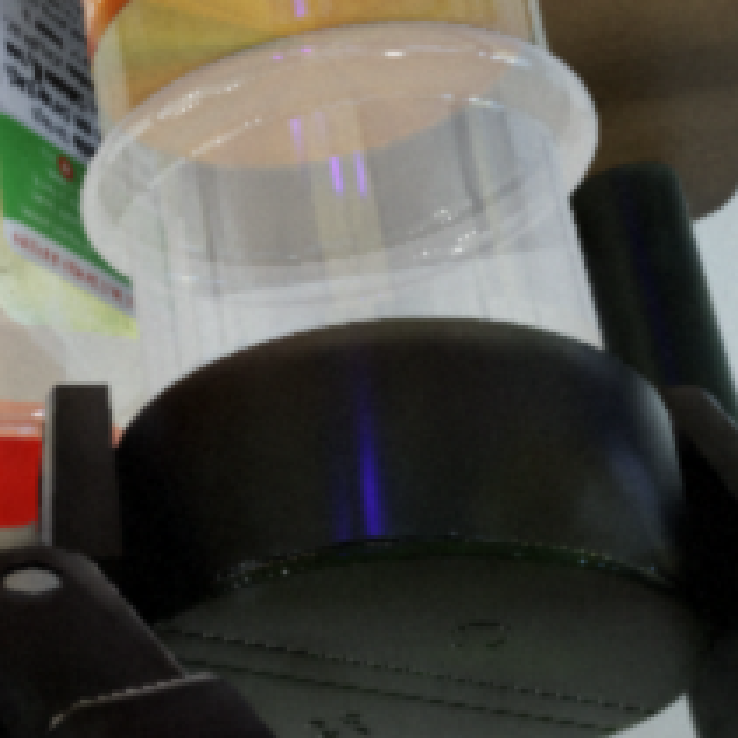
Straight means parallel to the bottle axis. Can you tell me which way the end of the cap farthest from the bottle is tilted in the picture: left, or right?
Left
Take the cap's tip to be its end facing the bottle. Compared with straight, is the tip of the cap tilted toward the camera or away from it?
The tip is tilted 12° away from the camera.
